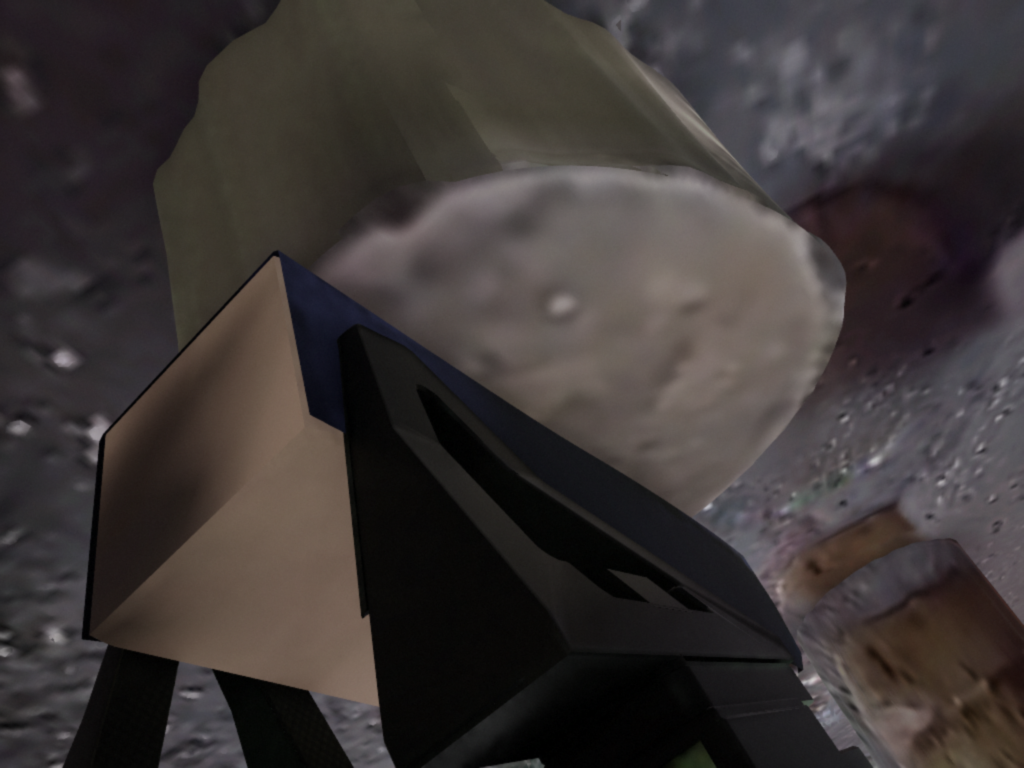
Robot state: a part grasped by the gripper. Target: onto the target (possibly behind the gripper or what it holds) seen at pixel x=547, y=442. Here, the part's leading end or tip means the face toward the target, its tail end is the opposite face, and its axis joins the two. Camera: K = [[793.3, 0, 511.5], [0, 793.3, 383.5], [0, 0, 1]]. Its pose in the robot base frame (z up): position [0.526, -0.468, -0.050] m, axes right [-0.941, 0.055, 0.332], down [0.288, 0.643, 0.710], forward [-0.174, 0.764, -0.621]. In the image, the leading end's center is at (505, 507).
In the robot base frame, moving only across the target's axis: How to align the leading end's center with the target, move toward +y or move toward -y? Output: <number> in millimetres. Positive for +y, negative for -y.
-6.3
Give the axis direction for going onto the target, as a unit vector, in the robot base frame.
[0.00, 0.00, -1.00]
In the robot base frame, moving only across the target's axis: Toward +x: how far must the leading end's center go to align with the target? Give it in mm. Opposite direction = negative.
-16.1
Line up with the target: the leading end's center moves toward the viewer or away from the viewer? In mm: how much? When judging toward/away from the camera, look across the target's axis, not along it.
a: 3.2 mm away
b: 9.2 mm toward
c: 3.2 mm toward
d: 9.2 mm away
c
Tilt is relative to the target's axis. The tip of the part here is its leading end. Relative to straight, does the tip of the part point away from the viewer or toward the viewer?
away
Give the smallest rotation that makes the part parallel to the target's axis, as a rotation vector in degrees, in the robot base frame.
[-7, -1, 0]
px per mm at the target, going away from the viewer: 2.1
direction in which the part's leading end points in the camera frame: [-0.31, -0.63, 0.71]
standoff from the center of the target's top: 10.8 mm
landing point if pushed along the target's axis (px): (492, 474)
